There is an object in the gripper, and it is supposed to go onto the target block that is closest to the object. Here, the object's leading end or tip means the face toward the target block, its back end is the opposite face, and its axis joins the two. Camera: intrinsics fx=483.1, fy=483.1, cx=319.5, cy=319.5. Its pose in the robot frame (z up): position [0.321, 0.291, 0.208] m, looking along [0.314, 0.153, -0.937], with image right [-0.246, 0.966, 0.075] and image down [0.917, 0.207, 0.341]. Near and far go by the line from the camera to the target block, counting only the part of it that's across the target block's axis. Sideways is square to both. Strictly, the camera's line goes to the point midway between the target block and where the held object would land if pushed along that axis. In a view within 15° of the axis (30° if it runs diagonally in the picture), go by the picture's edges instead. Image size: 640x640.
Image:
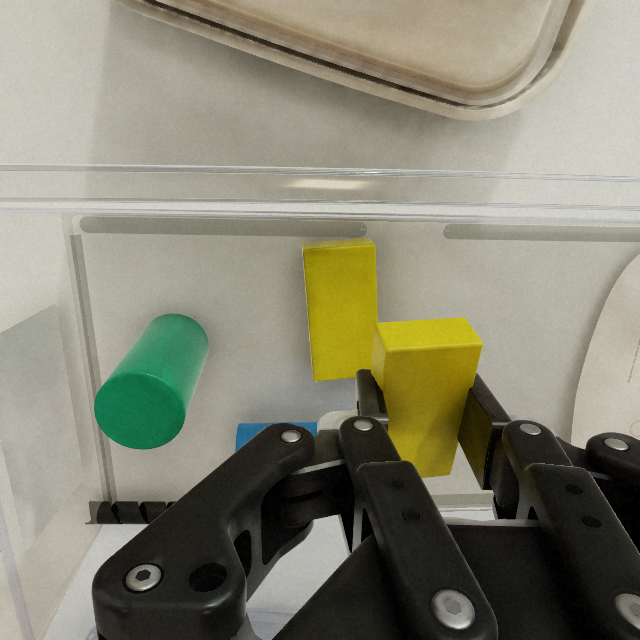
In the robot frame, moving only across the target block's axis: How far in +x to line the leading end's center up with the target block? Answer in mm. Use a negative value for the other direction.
-7

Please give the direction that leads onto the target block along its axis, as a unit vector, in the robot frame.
[0.00, 0.00, -1.00]

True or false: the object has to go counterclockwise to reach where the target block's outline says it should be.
True.

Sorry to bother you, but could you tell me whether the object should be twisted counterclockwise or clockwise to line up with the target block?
Counterclockwise

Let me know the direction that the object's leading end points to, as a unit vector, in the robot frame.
[-0.22, -0.12, -0.97]

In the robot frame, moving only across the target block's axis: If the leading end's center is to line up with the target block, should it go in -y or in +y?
-y

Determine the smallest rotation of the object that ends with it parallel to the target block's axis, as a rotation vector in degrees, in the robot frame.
[7, -12, 0]

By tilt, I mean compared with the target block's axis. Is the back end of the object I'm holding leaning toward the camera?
No.

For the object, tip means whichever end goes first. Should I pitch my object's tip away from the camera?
Yes.

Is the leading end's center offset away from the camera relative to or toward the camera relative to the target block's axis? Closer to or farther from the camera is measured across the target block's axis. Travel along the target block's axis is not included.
away

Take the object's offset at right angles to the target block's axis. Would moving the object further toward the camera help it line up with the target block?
Yes

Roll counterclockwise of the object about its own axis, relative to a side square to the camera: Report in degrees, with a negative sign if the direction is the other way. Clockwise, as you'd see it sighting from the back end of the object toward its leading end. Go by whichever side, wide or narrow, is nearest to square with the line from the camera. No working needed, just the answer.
-24

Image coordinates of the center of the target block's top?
x=343, y=316

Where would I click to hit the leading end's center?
x=409, y=390

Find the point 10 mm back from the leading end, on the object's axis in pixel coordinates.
x=418, y=410

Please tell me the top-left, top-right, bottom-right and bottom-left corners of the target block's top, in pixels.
x=302, y=249, x=376, y=243, x=380, y=376, x=313, y=383

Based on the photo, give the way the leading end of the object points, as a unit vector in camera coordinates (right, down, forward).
[-0.13, -0.55, 0.82]

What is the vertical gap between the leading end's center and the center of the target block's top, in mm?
44 mm

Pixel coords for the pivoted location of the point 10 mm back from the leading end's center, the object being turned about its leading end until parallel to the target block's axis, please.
x=417, y=404

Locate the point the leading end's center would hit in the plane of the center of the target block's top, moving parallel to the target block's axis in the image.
x=384, y=341
